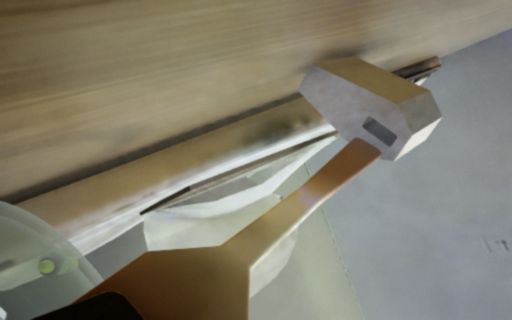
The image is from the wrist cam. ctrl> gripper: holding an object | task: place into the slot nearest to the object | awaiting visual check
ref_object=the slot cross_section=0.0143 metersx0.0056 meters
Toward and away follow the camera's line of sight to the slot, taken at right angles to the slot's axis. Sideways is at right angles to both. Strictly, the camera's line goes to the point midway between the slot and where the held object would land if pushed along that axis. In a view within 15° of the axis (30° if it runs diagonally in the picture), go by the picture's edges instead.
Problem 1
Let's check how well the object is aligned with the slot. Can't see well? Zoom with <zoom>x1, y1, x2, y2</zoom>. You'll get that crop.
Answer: <zoom>310, 70, 440, 200</zoom>
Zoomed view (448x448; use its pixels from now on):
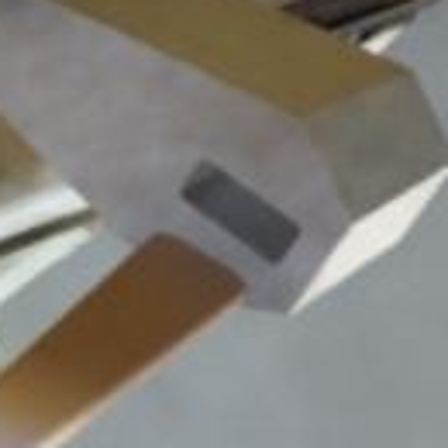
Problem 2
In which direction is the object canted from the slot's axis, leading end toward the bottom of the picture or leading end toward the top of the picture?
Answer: Up
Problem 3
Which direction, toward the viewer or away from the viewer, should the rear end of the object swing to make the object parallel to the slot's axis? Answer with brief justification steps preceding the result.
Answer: If it were straight, the object would be seen about 23° from end-on
It's seen about 20° from end-on
Its rear end leans 23 - 20 = 3° toward the viewer, so its leading end points away from the viewer
=> Away
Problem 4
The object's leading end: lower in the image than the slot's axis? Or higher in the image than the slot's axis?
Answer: Lower
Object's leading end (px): (202, 264)
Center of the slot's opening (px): (239, 211)
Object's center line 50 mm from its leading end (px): (41, 399)
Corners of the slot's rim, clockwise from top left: (201, 155), (304, 229), (277, 267), (176, 194)
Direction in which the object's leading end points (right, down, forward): [0.44, -0.25, 0.86]
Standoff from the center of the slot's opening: 18.4 mm
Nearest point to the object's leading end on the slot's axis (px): (181, 241)
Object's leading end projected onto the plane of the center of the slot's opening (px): (259, 232)
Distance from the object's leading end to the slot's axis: 3.3 mm
